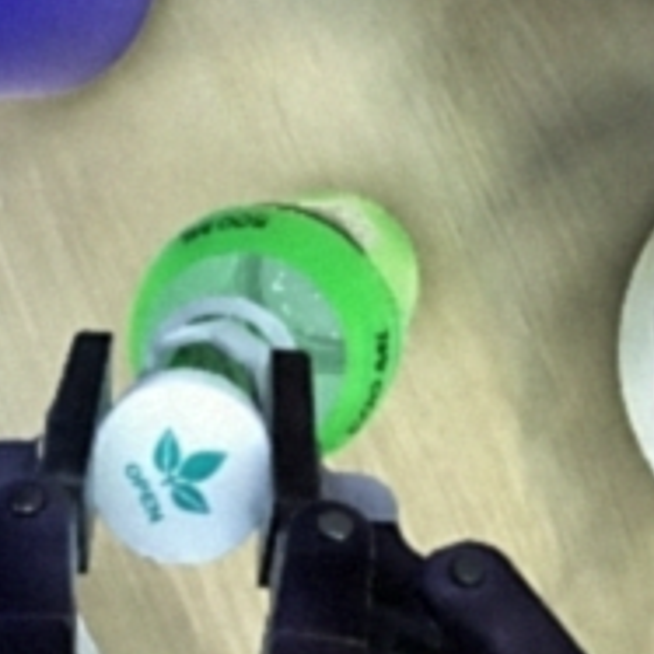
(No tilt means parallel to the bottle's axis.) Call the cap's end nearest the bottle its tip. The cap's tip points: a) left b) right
a

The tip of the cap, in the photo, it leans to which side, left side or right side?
left

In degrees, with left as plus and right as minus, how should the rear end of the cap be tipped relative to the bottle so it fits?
+15°

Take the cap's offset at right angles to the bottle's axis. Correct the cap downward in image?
No

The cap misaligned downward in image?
Yes

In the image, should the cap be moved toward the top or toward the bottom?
Top

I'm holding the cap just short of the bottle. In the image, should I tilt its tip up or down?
Up
